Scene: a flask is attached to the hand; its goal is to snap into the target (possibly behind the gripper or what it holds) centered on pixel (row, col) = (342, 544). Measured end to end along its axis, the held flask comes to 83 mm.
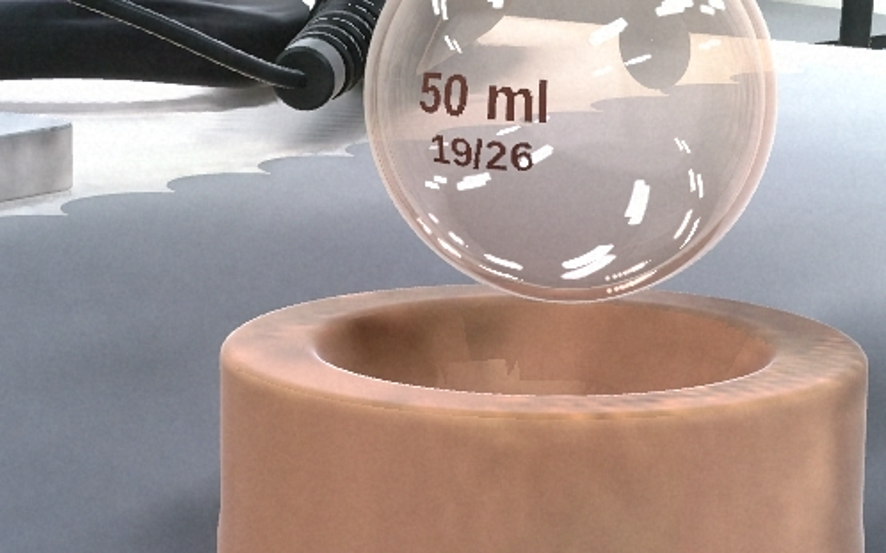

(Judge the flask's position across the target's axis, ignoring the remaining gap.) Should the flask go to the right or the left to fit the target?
It should go to the left.
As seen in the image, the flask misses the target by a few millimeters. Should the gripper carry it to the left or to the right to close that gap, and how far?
To the left, 3.0 mm
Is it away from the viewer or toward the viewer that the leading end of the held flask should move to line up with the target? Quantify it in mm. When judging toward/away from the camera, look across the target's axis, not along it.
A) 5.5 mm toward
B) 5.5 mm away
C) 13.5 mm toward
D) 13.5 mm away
A
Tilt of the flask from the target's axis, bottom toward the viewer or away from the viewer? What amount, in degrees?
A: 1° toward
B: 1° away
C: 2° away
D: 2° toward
C
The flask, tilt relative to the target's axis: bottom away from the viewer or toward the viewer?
away
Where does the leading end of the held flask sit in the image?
[569, 298]
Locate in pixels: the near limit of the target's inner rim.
[542, 393]
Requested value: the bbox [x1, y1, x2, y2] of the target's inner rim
[315, 298, 775, 393]
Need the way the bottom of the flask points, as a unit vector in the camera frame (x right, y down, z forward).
[0.00, 0.97, 0.24]
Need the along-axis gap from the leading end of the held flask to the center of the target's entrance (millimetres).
4.5
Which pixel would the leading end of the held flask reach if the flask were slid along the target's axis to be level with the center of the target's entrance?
[568, 333]
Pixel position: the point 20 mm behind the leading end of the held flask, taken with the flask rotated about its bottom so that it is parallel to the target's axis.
[572, 138]
